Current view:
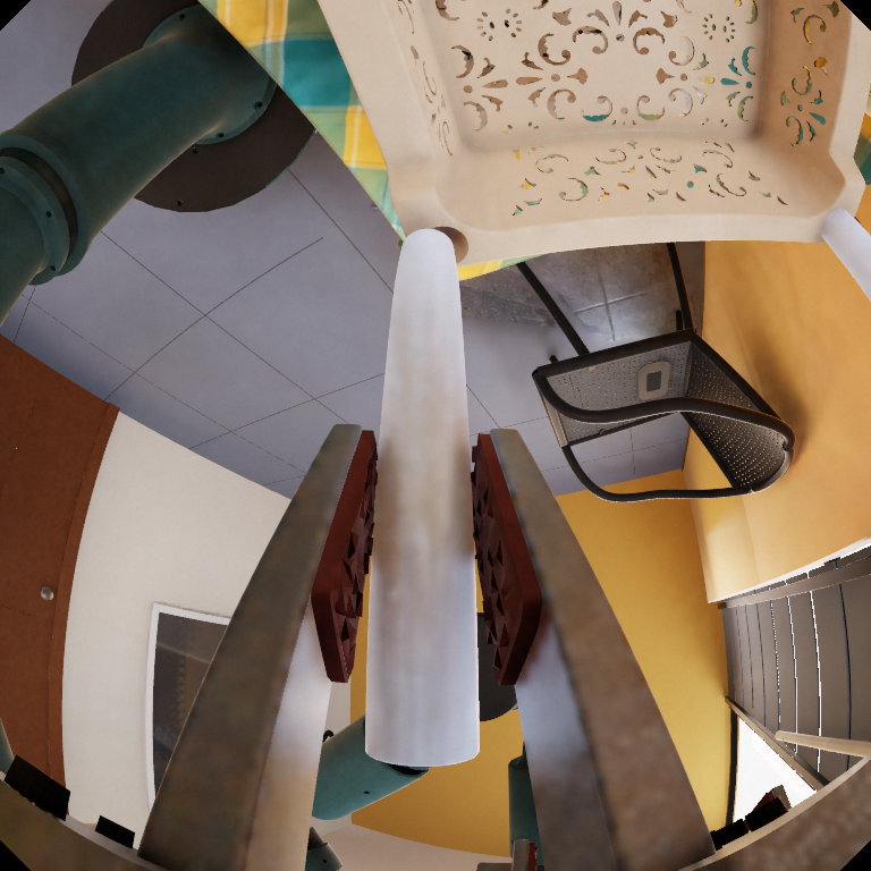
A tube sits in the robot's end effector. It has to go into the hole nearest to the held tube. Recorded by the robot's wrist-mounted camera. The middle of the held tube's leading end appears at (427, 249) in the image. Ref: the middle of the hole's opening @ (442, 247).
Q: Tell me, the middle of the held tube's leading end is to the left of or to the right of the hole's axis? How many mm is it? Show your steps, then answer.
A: Leading end at (427, 249), hole at (442, 247)
Gap along the axis ≈ 8.0 mm
Pushed straight in, it lands at (427, 234)
Its miss has a component of 14.5 px left
Scale that way ≈ 3.24 px/mm
Offset = 14.5 / 3.24 = 4.5 mm
Final answer: Left, 4.5 mm

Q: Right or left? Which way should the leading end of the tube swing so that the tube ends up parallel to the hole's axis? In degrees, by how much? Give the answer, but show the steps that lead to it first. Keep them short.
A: Leading end at (427, 249)
50 mm back along its center line: (425, 384)
If it were straight, that would be at (425, 387)
The difference has a component of 0.3 px left
At about 4.71 px/mm, that's 0.3 / 4.71 = 0.1 mm
Its tail end leans asin(0.1 / 50) = 0° that way
Final answer: 0°

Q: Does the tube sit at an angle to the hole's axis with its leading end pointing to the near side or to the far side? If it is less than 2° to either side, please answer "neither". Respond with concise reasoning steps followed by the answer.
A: Leading end at (427, 249)
50 mm back along its center line: (425, 384)
If it were straight, that would be at (425, 387)
The difference has a component of 2.6 px to the near side
At about 2.74 px/mm, that's 2.6 / 2.74 = 0.9 mm
Its tail end leans asin(0.9 / 50) = 1° that way, so its leading end points to the far side
Final answer: neither

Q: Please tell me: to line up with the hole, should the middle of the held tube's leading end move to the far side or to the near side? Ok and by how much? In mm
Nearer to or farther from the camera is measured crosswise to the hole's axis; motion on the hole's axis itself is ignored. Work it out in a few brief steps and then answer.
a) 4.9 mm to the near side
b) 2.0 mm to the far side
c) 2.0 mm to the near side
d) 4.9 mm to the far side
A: Leading end at (427, 249), hole at (442, 247)
Gap along the axis ≈ 8.0 mm
Pushed straight in, it lands at (427, 234)
Its miss has a component of 12.7 px to the near side
Scale that way ≈ 2.58 px/mm
Offset = 12.7 / 2.58 = 4.9 mm
Final answer: d
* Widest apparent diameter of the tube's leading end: 52 px
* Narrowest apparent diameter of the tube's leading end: 42 px
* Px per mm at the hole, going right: 3.2
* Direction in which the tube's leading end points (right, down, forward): [0.00, -0.87, 0.50]
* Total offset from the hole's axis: 6.7 mm
